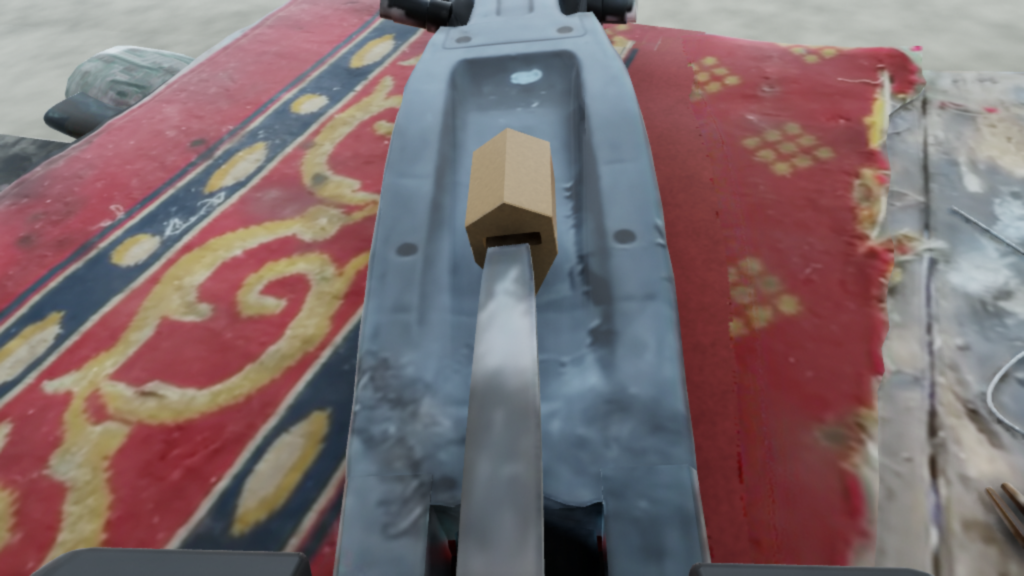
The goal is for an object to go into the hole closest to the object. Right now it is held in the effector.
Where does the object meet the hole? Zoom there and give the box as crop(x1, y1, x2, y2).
crop(320, 120, 620, 420)
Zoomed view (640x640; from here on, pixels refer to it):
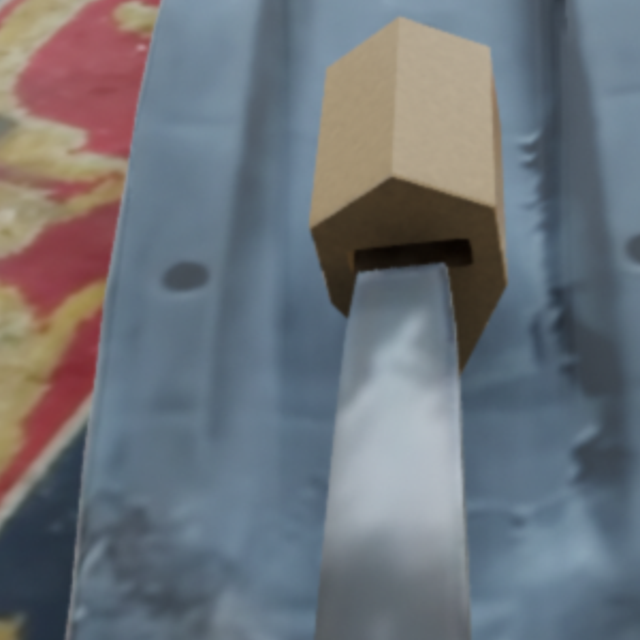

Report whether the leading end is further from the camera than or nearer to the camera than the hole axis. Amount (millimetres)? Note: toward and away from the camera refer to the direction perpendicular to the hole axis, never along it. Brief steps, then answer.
Leading end at [402, 270], hole at [410, 258]
Gap along the axis ≈ 8.9 mm
Pushed straight in, it lands at [403, 235]
Its miss has a component of 22.4 px nearer to the camera
Scale that way ≈ 4.39 px/mm
Offset = 22.4 / 4.39 = 5.1 mm
=> nearer, 5.1 mm

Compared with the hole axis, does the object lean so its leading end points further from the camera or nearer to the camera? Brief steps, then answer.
If it were straight, the object would be seen about 42° from end-on
It's seen about 48° from end-on
Its back end leans 48 - 42 = 6° further from the camera, so its leading end points nearer to the camera
=> nearer

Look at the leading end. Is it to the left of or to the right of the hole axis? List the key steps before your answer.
Leading end at [402, 270], hole at [410, 258]
Gap along the axis ≈ 8.9 mm
Pushed straight in, it lands at [403, 235]
Its miss has a component of 7.1 px to the left
Scale that way ≈ 5.84 px/mm
Offset = 7.1 / 5.84 = 1.2 mm
=> left
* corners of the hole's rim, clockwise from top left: [345, 250], [469, 237], [474, 265], [352, 278]
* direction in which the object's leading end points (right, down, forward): [0.02, -0.78, 0.62]
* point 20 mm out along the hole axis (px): [407, 340]
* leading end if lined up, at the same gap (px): [409, 293]
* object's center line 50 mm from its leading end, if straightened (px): [393, 514]
